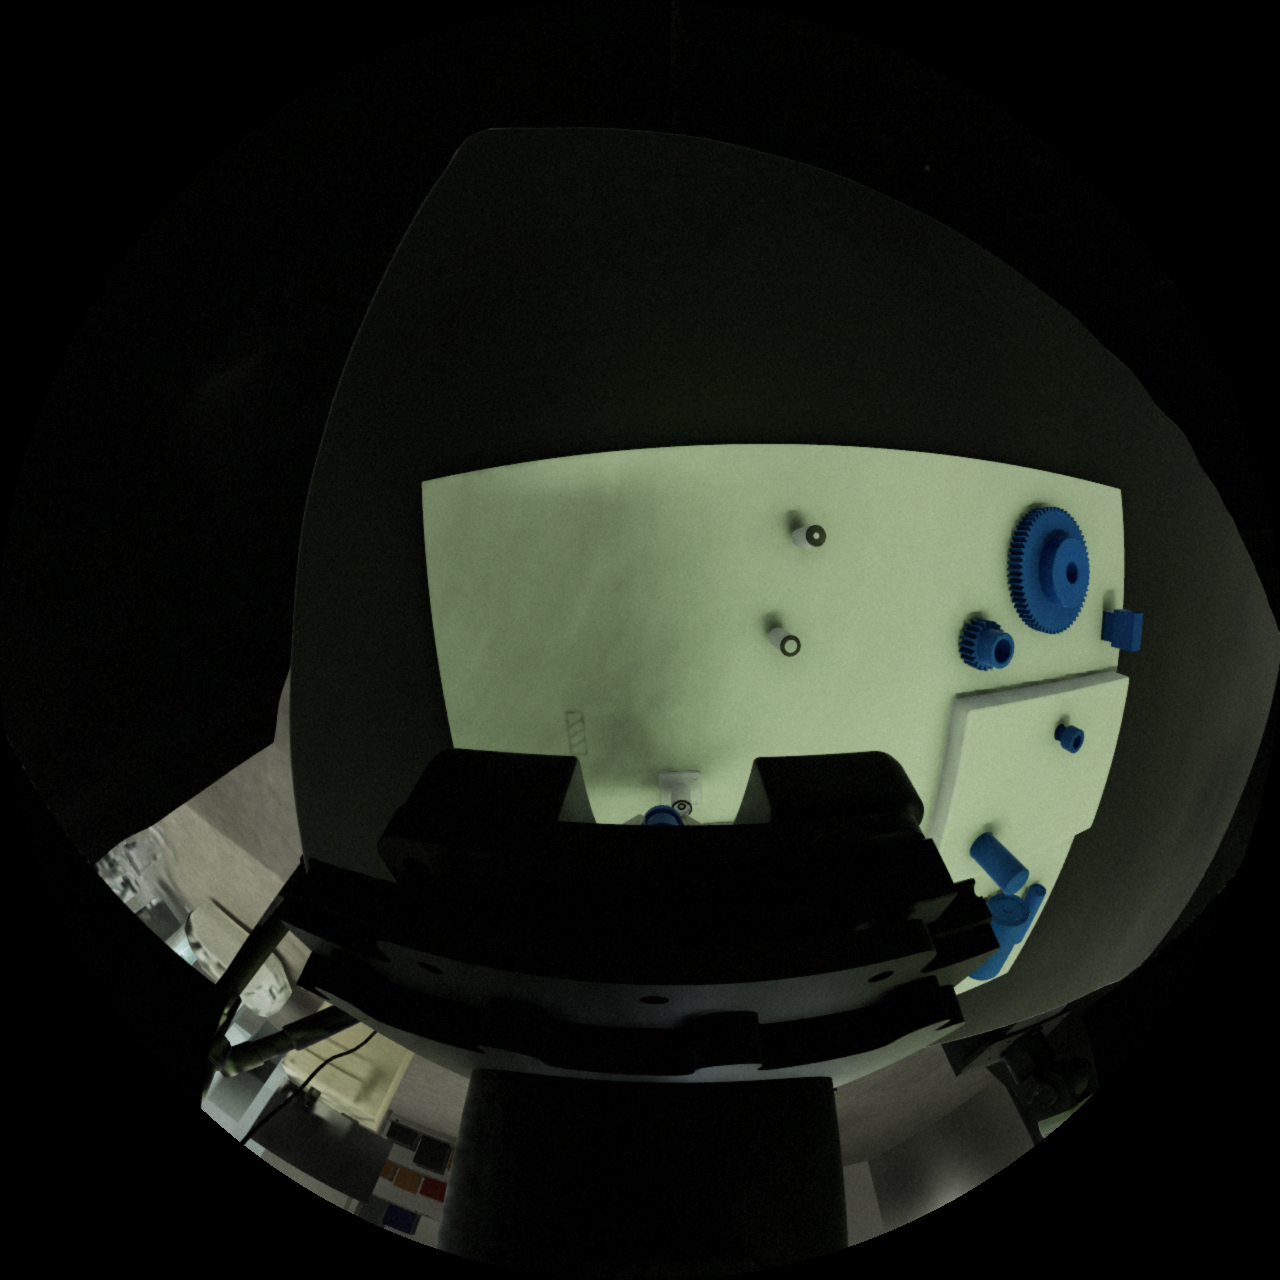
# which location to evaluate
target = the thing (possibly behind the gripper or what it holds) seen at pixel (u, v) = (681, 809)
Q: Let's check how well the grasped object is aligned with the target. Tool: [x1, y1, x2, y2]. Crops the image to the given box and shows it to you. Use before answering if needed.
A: [600, 750, 710, 860]
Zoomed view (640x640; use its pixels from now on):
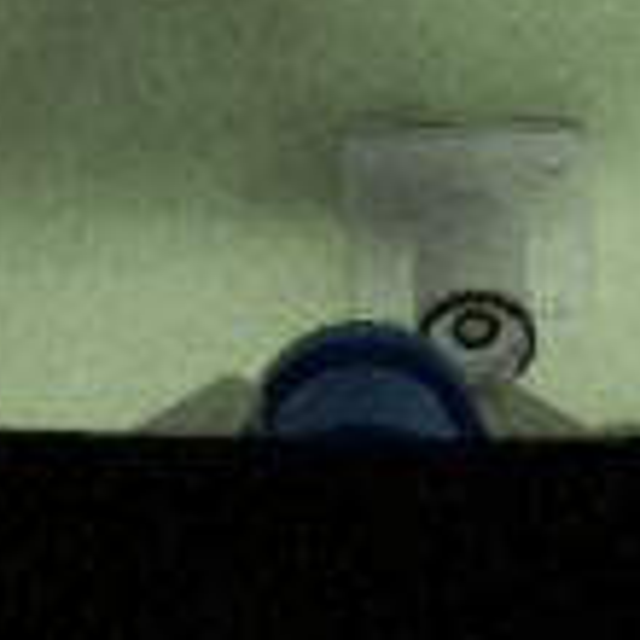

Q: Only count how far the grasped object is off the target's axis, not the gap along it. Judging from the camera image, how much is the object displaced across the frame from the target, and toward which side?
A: 7.7 mm toward the left

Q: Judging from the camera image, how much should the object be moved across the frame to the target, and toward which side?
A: 7.7 mm toward the right

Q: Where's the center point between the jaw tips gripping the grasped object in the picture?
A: (351, 430)

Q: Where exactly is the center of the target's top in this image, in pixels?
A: (475, 346)

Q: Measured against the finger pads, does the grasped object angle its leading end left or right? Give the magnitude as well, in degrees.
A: Hard to tell from this view: probably between 15° left and 17° right. A closer look or another angle would help.

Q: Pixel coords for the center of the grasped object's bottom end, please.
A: (362, 418)

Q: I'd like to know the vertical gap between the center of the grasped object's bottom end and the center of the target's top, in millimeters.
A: 8.8 mm

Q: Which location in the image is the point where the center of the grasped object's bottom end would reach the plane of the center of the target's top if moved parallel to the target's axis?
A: (363, 348)

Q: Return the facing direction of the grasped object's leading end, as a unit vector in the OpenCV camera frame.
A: [0.05, -0.03, 1.00]
